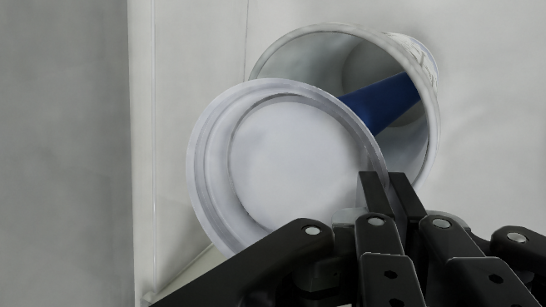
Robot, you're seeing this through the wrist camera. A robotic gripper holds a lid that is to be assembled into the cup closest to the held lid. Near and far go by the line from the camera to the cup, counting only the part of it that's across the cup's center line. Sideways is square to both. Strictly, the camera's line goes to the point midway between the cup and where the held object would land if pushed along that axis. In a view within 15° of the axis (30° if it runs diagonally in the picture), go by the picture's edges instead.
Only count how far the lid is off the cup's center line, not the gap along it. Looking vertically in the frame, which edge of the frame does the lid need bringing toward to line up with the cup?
The top edge
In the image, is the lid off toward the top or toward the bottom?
Bottom
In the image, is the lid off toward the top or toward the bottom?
Bottom
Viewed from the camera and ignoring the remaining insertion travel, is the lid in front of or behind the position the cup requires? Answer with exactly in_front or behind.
behind
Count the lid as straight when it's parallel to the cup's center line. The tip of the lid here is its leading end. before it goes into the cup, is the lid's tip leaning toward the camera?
no
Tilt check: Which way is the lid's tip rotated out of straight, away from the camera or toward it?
The tip is rotated 4° away from the camera.
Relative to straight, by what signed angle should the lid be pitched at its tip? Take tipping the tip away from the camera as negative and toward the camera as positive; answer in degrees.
+4°
